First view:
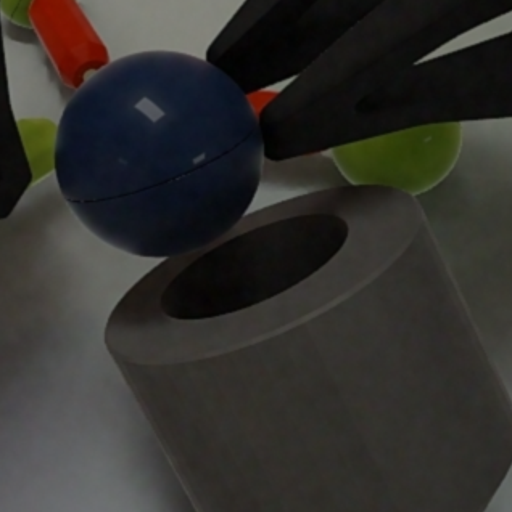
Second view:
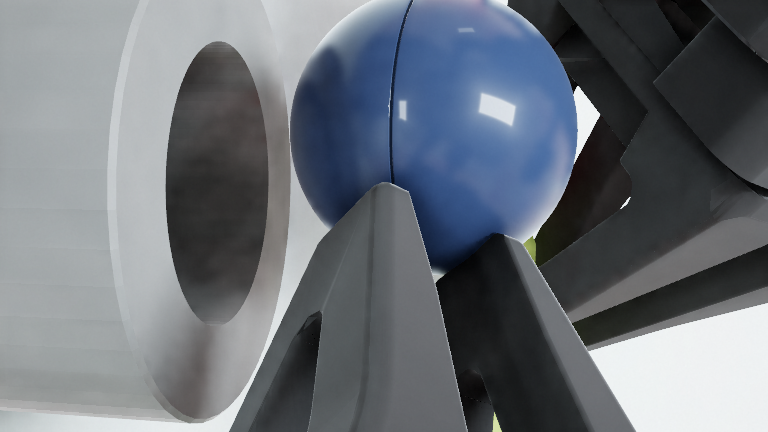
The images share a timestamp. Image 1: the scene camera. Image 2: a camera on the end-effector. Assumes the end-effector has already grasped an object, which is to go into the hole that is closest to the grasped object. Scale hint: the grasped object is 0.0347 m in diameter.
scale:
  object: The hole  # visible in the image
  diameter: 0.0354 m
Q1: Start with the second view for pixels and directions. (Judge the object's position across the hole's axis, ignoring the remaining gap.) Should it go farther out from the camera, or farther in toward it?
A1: Farther in toward the camera, 4 mm.
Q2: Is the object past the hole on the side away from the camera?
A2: Yes
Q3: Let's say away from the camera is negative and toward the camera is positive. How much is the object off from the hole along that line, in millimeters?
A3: -4 mm
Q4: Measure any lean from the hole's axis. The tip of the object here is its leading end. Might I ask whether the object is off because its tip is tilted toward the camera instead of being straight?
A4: No
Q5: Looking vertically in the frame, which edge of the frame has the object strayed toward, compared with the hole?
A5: The top edge
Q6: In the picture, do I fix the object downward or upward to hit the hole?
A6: Fix it downward in the picture.
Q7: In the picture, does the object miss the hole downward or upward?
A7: It misses upward in the picture.
